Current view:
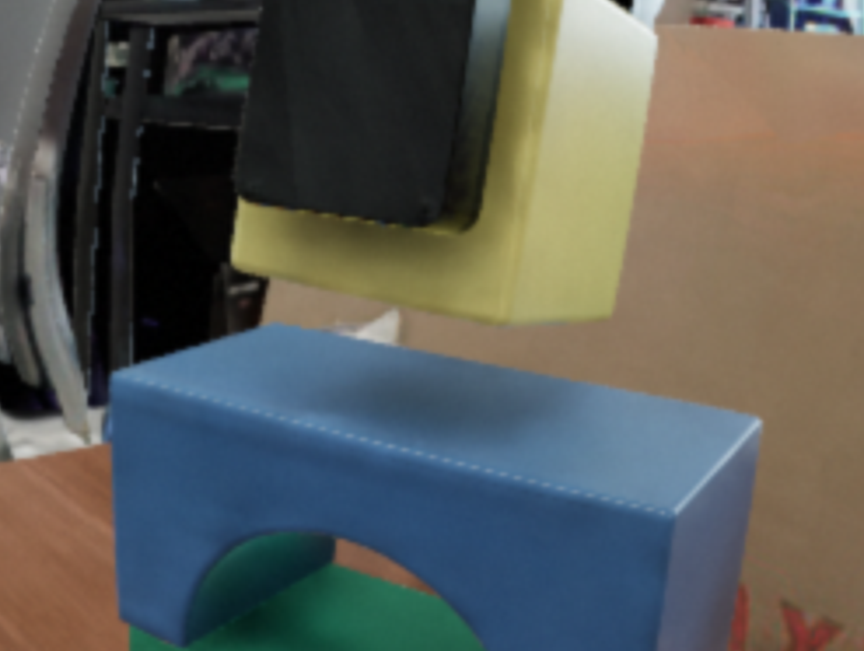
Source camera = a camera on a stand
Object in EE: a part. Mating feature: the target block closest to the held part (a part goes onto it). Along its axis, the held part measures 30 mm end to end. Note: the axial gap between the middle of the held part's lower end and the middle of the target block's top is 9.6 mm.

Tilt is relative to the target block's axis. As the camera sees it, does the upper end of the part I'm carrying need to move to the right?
No

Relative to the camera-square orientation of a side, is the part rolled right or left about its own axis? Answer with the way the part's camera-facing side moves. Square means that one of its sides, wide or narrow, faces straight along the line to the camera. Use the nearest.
Left

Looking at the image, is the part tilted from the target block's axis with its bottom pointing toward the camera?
Yes

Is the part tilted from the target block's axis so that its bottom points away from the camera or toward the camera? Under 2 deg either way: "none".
Toward

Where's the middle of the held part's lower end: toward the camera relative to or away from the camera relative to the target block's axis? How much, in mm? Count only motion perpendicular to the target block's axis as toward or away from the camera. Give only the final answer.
Away, 0.5 mm
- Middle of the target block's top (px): (429, 394)
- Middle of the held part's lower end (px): (429, 297)
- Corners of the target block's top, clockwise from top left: (103, 371), (274, 319), (764, 412), (673, 512)
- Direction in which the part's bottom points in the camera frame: [-0.15, 0.98, 0.08]
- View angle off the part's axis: 84.9 deg
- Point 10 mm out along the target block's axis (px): (434, 295)
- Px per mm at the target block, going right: 10.2
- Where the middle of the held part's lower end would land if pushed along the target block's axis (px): (424, 393)
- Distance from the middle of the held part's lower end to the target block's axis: 0.6 mm
